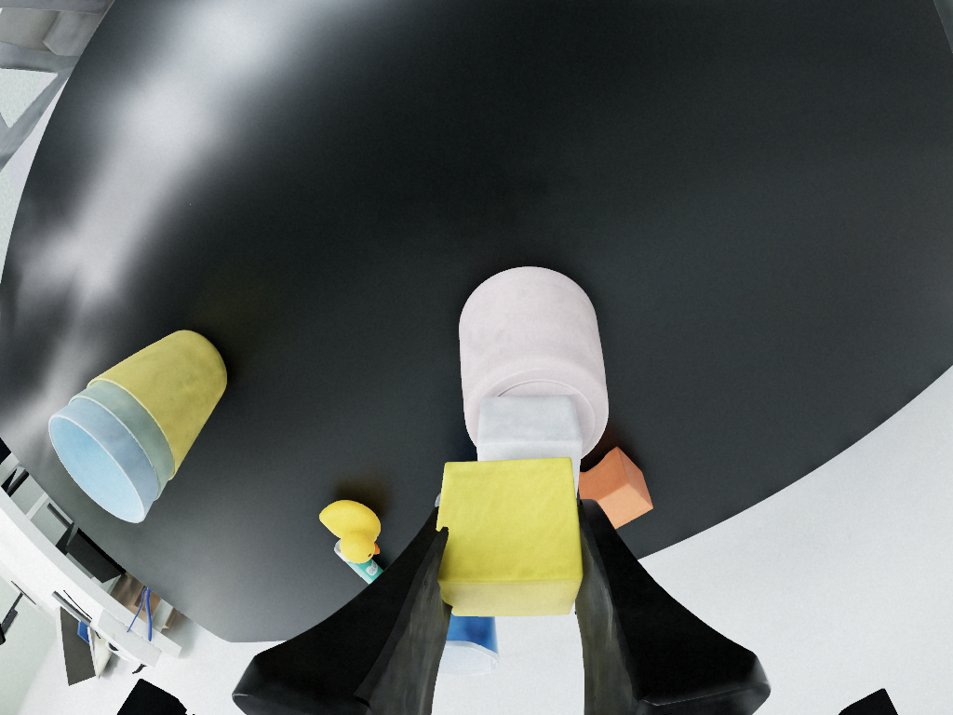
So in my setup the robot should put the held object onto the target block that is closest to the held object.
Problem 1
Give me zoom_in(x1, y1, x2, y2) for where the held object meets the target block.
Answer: zoom_in(300, 310, 630, 640)
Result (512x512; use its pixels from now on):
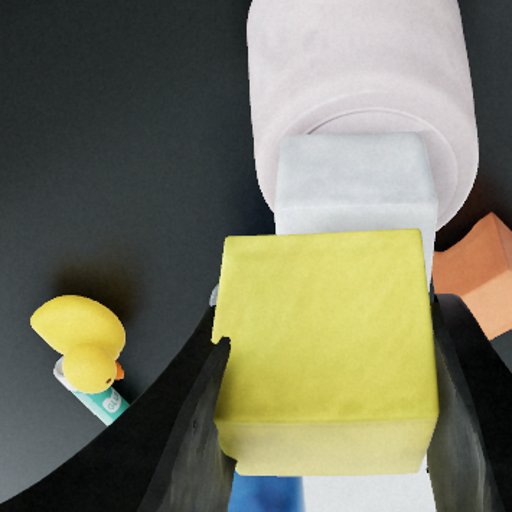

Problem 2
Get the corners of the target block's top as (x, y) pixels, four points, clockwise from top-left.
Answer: (274, 209), (438, 204), (426, 307), (285, 311)

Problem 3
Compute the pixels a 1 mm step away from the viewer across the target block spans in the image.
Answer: 3.2

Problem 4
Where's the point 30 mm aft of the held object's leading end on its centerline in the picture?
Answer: (324, 430)

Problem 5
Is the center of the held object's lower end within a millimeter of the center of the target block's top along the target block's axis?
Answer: no

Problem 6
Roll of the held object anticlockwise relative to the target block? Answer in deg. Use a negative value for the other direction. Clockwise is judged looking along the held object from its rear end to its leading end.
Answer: 1

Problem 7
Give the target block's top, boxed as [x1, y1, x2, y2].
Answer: [274, 204, 438, 311]

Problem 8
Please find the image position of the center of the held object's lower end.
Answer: (326, 282)

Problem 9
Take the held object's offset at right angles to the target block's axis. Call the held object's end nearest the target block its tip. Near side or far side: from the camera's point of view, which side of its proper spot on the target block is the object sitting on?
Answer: Near side

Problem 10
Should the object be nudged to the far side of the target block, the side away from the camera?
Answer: Yes

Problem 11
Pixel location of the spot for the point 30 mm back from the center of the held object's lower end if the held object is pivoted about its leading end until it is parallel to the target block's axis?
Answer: (325, 416)

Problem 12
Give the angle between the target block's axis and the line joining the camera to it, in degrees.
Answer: 46°

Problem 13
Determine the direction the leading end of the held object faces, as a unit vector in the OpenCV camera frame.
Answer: [0.06, -0.65, 0.76]

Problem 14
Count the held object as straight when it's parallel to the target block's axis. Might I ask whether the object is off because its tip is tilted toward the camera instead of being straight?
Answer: Yes

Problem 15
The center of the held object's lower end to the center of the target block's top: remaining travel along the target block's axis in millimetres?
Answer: 13 mm

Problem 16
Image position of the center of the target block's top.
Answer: (356, 263)

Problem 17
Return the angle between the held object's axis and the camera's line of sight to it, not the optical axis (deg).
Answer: 59°

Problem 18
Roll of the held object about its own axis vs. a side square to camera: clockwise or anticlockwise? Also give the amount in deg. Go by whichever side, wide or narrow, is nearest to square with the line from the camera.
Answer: anticlockwise, 3°
